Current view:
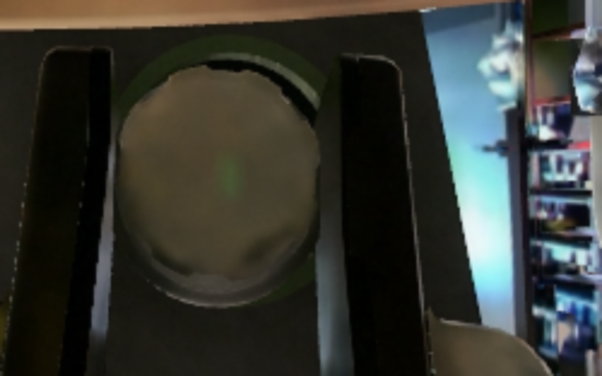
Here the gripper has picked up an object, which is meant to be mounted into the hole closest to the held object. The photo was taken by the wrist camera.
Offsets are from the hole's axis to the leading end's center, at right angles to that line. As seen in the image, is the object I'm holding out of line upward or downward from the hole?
downward
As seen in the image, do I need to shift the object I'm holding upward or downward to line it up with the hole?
upward
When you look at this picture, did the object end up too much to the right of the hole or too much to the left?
left
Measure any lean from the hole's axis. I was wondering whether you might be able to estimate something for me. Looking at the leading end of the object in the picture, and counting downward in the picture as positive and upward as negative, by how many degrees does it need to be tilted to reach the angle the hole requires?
-6°
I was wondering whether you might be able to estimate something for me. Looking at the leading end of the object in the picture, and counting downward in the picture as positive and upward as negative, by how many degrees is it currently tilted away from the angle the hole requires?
+6°
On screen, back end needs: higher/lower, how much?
Lower, 6°
